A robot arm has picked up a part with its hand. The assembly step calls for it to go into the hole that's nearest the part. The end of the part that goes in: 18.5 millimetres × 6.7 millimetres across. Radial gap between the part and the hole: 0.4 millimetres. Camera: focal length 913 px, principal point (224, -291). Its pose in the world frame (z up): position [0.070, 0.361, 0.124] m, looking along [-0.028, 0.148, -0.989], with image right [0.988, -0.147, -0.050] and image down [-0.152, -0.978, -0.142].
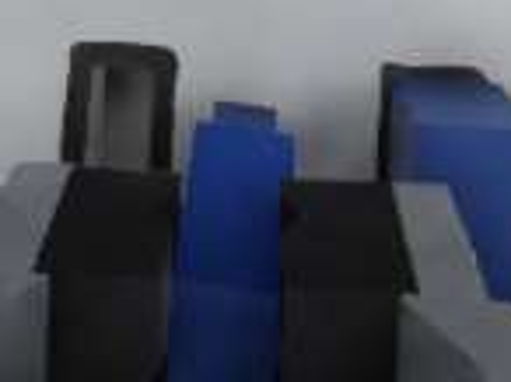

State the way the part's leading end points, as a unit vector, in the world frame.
[0.01, 0.09, -1.00]

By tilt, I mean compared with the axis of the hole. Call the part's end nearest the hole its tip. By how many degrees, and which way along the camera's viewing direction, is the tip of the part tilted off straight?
5.1° toward the camera

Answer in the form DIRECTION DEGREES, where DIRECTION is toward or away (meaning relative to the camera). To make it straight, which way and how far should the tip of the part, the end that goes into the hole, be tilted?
away 5.1

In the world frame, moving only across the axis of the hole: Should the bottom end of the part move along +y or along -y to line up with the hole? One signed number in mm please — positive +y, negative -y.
+4

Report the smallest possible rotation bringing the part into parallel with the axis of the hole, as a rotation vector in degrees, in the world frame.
[-5, 1, 0]

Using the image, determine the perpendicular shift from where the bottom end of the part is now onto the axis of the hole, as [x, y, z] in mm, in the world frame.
[-12.9, 3.9, 0.0]

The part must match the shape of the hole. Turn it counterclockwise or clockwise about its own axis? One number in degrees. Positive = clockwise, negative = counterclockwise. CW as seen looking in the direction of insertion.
-4.8

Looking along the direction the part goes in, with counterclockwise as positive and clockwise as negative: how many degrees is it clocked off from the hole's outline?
-4.8°

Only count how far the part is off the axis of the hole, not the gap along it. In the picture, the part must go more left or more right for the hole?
More left
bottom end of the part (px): (234, 190)
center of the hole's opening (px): (116, 157)
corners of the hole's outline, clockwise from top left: (89, 64), (155, 69), (143, 253), (76, 248)
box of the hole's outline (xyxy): [76, 64, 155, 253]
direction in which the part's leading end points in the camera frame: [0.05, 0.05, 1.00]
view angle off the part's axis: 25.0°
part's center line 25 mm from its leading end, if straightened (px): (222, 309)
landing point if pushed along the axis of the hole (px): (235, 178)
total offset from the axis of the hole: 13 mm
